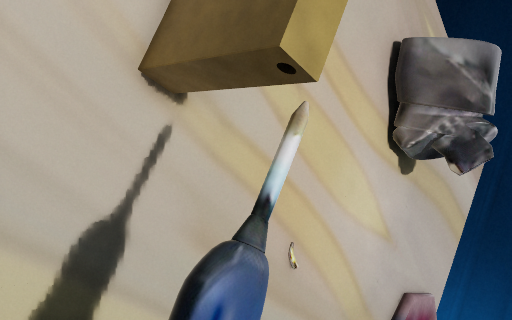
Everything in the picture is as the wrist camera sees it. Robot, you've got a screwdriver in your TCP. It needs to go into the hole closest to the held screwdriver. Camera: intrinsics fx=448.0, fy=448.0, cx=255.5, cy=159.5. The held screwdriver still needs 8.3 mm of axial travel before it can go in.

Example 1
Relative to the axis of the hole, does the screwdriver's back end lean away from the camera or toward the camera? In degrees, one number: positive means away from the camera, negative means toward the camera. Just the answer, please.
-5
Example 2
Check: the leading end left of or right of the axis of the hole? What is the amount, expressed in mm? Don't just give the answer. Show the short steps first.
Leading end at (306, 101), hole at (286, 68)
Gap along the axis ≈ 8.3 mm
Pushed straight in, it lands at (314, 79)
Its miss has a component of 30.1 px right
Scale that way ≈ 3.08 px/mm
Offset = 30.1 / 3.08 = 9.8 mm
Final answer: Right, 9.8 mm
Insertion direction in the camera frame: [0.35, -0.90, 0.24]
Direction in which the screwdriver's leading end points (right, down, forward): [0.35, -0.88, 0.33]
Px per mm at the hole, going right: 3.1
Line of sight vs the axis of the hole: 64°
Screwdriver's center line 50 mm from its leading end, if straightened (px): (251, 250)
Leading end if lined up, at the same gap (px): (277, 90)
